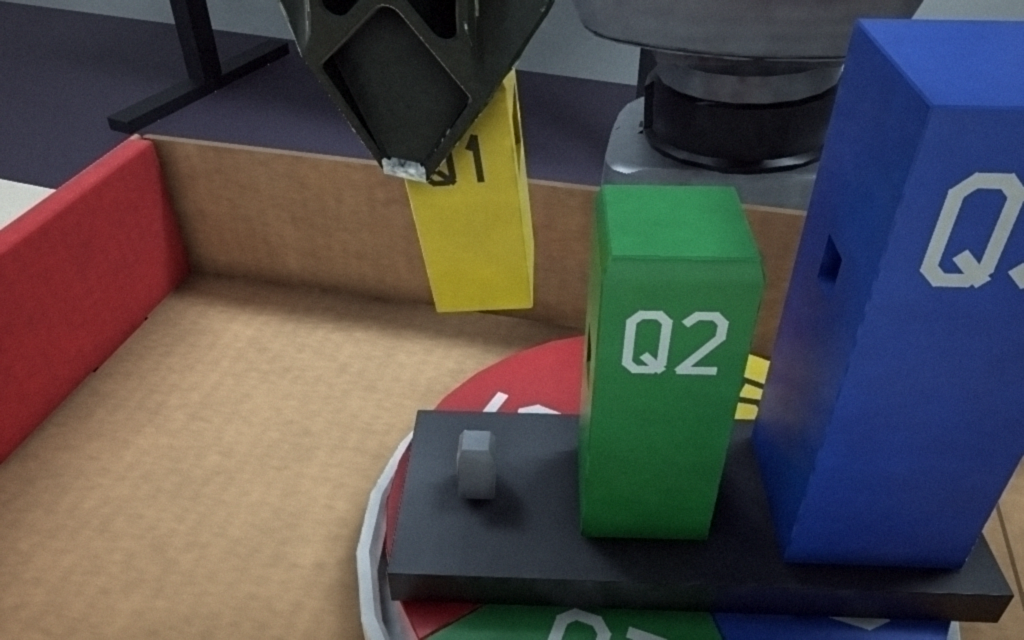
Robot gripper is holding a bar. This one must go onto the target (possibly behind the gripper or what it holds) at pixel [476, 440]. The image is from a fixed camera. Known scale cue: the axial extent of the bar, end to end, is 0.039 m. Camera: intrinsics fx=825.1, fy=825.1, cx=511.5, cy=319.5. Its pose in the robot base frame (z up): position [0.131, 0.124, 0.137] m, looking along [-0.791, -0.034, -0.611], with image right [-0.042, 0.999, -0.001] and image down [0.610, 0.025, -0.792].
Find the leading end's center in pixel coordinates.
(487, 277)
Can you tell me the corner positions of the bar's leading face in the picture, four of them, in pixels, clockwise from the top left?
(445, 248), (534, 244), (532, 309), (437, 313)
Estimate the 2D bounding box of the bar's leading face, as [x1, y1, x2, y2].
[437, 244, 534, 313]
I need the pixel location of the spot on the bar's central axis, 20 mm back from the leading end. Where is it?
(468, 170)
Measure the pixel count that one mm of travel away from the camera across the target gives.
4.1
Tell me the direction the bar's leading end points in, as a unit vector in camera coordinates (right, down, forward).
[0.10, 0.68, 0.73]
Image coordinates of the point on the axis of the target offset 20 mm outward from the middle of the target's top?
(472, 353)
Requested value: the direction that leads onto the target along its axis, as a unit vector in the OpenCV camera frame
[0.00, 0.79, 0.61]
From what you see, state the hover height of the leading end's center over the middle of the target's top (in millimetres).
35.7 mm
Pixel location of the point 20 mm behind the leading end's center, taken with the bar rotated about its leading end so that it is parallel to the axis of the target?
(484, 156)
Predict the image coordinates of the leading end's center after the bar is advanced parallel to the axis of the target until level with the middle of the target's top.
(491, 443)
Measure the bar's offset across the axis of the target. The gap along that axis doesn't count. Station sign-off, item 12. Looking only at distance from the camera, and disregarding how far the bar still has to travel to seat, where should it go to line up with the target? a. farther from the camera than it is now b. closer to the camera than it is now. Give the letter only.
a
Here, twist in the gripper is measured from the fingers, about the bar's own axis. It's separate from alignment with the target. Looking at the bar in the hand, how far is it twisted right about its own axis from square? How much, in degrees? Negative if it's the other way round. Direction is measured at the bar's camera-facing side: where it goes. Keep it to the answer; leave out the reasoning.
9
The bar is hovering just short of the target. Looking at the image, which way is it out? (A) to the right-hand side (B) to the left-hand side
A
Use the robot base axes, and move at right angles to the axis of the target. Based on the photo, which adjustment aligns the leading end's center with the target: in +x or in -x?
-x
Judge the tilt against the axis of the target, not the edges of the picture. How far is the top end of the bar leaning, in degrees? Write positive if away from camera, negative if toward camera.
-9°
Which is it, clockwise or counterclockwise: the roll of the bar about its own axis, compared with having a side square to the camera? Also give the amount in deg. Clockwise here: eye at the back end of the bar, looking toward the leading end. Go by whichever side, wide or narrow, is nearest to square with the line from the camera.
clockwise, 10°
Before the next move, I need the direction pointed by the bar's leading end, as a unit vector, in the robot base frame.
[-0.17, 0.09, -0.98]
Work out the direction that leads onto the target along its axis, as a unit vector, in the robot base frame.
[0.00, 0.00, -1.00]
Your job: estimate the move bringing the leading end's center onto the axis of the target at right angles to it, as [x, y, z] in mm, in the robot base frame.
[-0.8, -2.7, 0.0]
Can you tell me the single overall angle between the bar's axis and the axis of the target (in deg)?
11°
